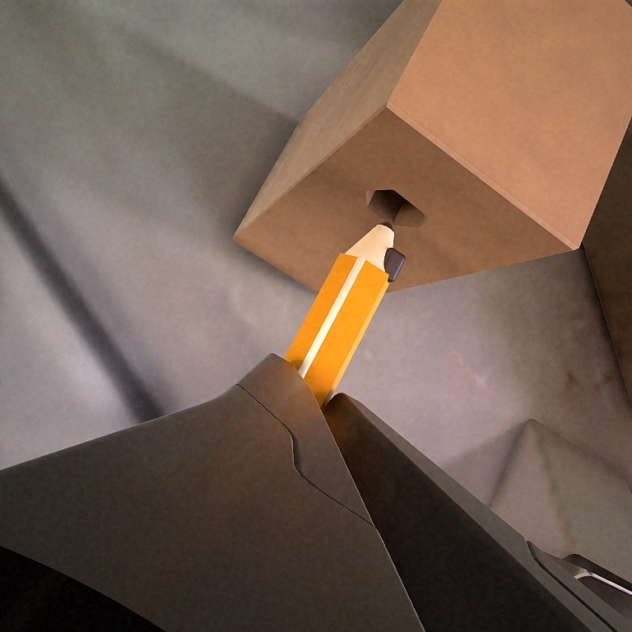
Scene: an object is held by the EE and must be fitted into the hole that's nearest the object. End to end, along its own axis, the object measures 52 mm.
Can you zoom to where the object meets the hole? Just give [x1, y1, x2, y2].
[220, 130, 500, 410]
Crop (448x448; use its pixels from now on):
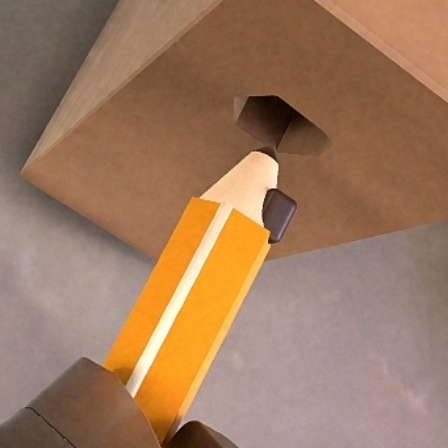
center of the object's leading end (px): (274, 139)
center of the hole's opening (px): (279, 126)
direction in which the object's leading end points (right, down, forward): [0.46, -0.87, 0.16]
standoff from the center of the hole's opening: 1.4 mm
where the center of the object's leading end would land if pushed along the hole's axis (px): (280, 128)

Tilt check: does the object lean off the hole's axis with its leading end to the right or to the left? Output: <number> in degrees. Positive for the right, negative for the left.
+1

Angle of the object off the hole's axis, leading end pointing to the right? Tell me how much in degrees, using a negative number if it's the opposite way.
+1

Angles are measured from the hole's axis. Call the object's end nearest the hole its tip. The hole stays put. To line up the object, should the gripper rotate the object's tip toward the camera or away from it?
Rotate the tip 4° away from the camera.

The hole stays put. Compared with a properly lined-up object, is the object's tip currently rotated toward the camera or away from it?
The tip is rotated 4° toward the camera.
